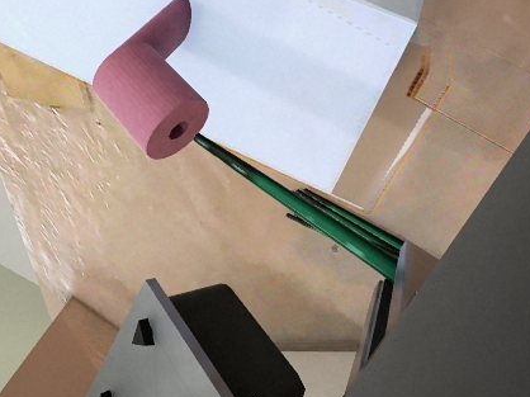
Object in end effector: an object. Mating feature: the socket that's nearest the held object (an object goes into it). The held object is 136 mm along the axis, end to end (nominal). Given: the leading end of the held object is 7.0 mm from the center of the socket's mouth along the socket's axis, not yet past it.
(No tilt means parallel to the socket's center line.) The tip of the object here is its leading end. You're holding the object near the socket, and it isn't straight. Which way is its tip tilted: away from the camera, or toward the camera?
toward
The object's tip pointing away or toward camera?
toward
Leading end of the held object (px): [194, 135]
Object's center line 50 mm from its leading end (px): [315, 217]
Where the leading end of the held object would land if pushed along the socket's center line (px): [182, 122]
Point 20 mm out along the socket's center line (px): [213, 168]
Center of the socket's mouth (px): [178, 130]
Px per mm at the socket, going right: 2.8
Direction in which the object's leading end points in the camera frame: [-0.82, -0.49, 0.30]
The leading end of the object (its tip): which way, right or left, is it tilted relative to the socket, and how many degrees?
Left, 12.3°
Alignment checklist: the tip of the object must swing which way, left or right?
right
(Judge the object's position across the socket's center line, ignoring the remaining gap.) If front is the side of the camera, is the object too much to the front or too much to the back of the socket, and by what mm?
Too much to the front, 2.9 mm.
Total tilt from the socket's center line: 13.7°
